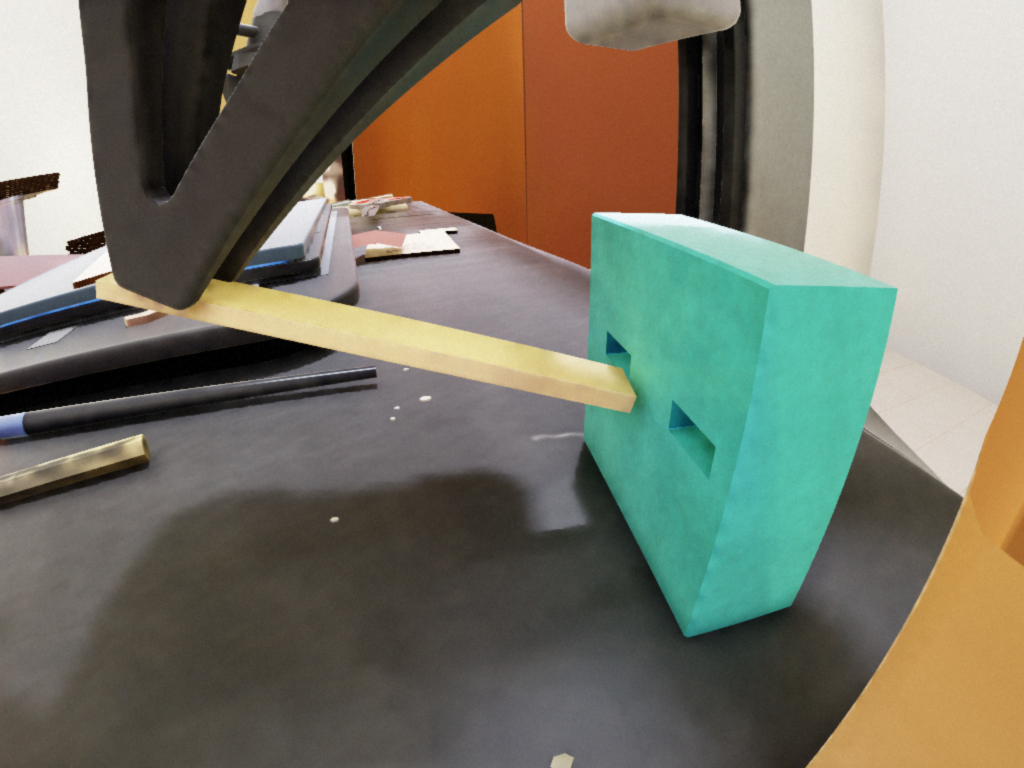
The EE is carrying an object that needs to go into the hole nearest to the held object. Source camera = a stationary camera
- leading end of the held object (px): (627, 390)
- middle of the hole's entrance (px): (617, 354)
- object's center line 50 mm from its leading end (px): (317, 320)
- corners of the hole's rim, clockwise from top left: (607, 330), (631, 355), (629, 381), (605, 354)
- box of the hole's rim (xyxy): [605, 330, 631, 381]
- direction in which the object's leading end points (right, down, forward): [0.96, 0.21, 0.19]
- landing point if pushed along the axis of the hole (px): (632, 389)
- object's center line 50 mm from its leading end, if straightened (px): (315, 416)

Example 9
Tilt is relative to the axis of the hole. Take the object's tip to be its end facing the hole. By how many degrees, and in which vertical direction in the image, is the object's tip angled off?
17° down

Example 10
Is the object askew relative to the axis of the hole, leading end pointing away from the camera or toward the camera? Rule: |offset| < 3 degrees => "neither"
away

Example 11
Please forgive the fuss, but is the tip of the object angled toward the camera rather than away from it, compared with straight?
No

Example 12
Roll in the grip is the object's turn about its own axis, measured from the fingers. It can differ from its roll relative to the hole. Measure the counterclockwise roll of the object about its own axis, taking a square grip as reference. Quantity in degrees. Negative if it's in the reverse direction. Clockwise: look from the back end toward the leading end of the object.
-5

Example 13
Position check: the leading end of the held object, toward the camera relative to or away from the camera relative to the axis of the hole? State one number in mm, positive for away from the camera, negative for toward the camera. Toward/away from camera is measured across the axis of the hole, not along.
-6.1

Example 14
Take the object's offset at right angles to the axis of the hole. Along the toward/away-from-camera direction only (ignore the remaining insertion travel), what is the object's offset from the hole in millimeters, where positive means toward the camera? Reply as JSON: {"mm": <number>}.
{"mm": 6.1}

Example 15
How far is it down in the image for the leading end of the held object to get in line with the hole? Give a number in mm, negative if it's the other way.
-6.0

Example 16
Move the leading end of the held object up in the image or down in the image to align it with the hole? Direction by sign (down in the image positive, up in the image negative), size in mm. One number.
-6.0
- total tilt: 17 degrees
